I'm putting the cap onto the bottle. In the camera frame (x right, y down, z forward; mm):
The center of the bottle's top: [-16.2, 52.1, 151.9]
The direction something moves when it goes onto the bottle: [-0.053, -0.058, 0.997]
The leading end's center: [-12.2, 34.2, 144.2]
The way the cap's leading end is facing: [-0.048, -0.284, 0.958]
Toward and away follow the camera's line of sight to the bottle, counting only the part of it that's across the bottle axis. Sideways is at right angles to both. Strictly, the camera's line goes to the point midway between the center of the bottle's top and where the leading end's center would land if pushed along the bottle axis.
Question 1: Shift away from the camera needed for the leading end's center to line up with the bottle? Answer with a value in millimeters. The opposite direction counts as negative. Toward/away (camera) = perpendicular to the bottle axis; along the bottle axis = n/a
+18.6

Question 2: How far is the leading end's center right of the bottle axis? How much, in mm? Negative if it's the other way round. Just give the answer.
+1.3

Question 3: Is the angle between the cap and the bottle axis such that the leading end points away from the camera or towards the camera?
towards
